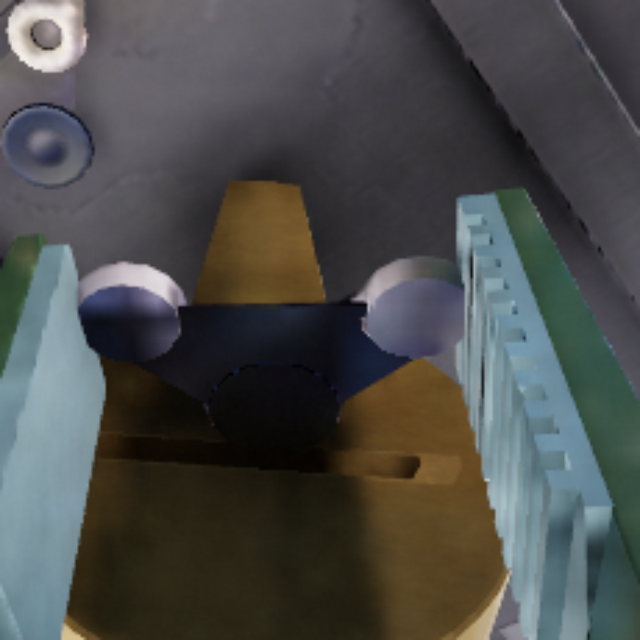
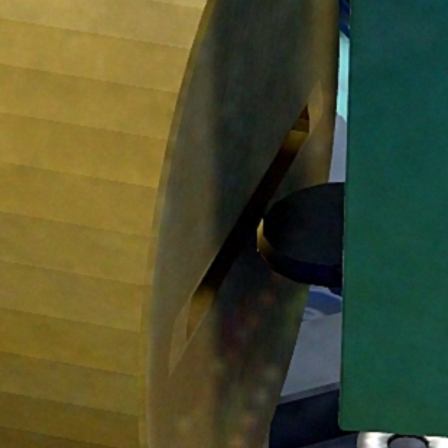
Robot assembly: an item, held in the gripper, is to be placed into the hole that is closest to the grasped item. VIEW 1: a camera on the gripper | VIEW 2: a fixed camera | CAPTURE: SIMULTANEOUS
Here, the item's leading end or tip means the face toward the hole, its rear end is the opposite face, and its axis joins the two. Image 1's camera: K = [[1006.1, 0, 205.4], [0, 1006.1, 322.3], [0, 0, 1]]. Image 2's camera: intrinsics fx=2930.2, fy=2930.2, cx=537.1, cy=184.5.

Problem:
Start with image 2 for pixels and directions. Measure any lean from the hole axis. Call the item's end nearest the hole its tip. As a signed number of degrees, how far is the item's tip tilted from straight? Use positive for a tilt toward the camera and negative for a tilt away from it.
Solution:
+2°

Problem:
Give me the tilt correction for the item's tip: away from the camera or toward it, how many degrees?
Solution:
Away from the camera, 2°

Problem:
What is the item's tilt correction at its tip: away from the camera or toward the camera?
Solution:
The tip needs 2° away from the camera.

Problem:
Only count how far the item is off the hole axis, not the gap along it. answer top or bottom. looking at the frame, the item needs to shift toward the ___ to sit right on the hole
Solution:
top

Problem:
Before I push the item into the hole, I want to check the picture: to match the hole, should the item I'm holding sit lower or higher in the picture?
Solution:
higher

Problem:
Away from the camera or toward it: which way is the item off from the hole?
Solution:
toward

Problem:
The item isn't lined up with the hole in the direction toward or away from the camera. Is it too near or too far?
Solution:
Too near

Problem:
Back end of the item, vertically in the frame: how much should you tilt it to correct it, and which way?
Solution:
6°, down

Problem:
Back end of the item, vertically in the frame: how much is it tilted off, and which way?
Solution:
6°, up
